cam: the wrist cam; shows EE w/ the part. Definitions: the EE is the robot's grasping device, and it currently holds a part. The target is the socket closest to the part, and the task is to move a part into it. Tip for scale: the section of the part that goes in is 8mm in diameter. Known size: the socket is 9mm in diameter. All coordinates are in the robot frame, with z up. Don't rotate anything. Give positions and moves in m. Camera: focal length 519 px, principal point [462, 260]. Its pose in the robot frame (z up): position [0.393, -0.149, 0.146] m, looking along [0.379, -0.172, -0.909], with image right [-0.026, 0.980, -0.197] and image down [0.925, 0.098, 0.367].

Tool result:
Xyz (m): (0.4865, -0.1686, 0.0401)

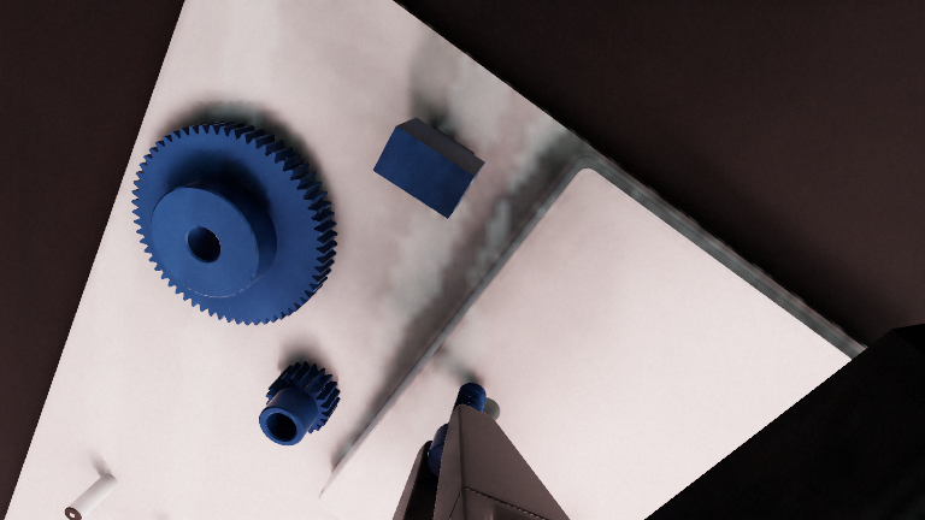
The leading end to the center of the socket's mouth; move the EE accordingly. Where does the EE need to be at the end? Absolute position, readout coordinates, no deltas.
(0.4939, -0.1651, 0.0373)
